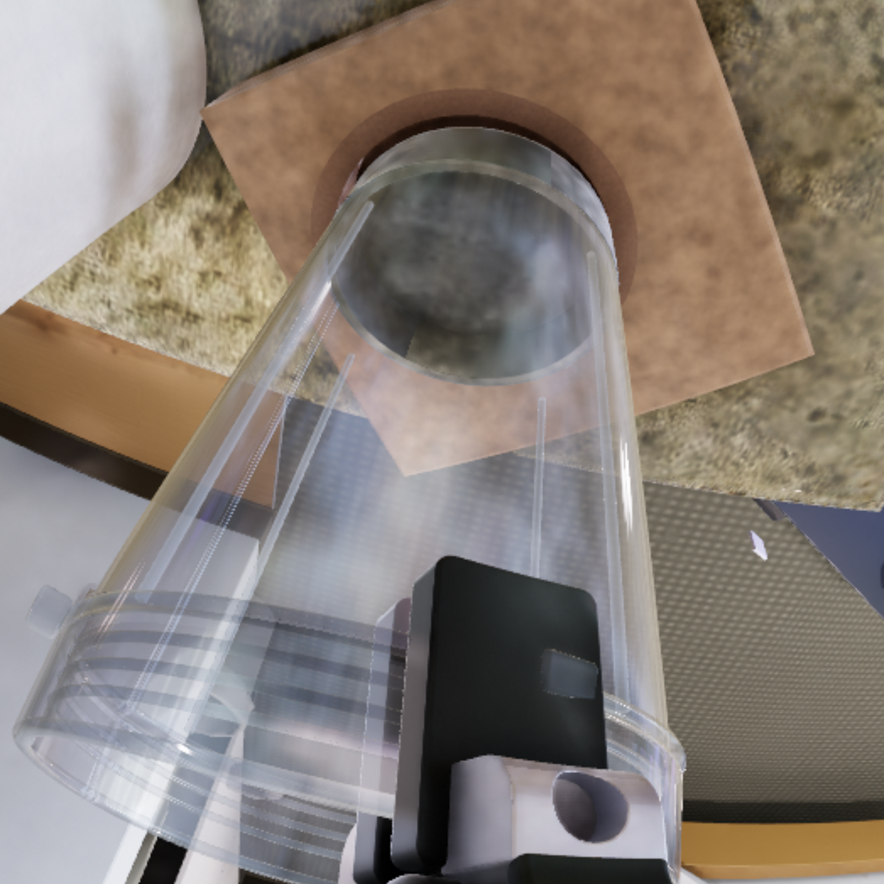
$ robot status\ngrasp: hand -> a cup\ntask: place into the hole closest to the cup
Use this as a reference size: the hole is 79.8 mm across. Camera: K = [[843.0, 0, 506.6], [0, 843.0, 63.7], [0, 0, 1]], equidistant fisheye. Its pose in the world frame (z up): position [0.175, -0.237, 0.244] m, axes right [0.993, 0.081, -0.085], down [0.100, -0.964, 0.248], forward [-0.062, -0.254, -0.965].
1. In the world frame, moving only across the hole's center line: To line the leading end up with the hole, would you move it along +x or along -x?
-x
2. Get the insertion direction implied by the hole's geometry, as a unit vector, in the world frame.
[0.00, 0.00, -1.00]
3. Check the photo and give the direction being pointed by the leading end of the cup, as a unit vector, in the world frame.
[0.01, 0.20, -0.98]
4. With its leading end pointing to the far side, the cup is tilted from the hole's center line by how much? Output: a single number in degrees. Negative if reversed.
-11
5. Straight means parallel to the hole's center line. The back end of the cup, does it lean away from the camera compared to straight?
Yes
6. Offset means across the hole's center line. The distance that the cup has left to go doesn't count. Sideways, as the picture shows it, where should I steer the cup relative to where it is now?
Further left
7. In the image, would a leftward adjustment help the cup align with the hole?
Yes
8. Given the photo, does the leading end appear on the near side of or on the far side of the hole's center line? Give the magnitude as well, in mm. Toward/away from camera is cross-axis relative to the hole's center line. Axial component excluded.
9 mm to the near side
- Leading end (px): (479, 235)
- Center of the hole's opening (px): (470, 248)
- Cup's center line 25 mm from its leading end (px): (465, 296)
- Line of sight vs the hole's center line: 28°
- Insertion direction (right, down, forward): [0.09, -0.25, 0.97]
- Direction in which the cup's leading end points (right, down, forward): [0.11, -0.43, 0.89]
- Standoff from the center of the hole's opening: 10 mm
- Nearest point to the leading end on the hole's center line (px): (466, 263)
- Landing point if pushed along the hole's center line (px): (483, 220)
